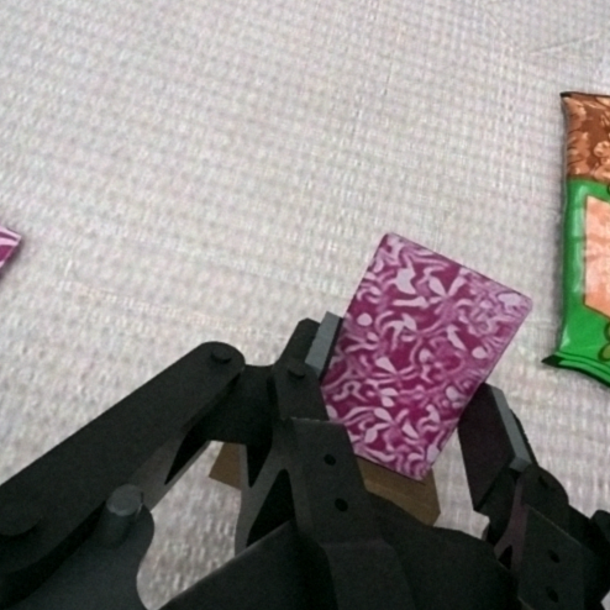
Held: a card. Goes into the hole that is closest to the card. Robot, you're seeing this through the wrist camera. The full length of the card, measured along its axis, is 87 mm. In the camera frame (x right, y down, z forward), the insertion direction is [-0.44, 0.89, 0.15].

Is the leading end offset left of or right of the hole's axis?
Right
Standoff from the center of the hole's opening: 2.5 mm
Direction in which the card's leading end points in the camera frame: [-0.43, 0.87, 0.24]
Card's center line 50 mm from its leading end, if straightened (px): (413, 346)
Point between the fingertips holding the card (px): (402, 374)

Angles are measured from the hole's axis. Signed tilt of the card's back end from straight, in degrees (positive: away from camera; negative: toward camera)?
-5°

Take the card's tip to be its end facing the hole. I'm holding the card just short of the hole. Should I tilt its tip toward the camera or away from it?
Toward the camera.

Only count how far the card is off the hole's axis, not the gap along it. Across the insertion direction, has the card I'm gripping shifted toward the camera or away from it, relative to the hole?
It has shifted toward the camera.
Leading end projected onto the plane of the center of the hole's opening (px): (353, 460)
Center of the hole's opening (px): (346, 450)
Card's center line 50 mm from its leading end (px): (413, 352)
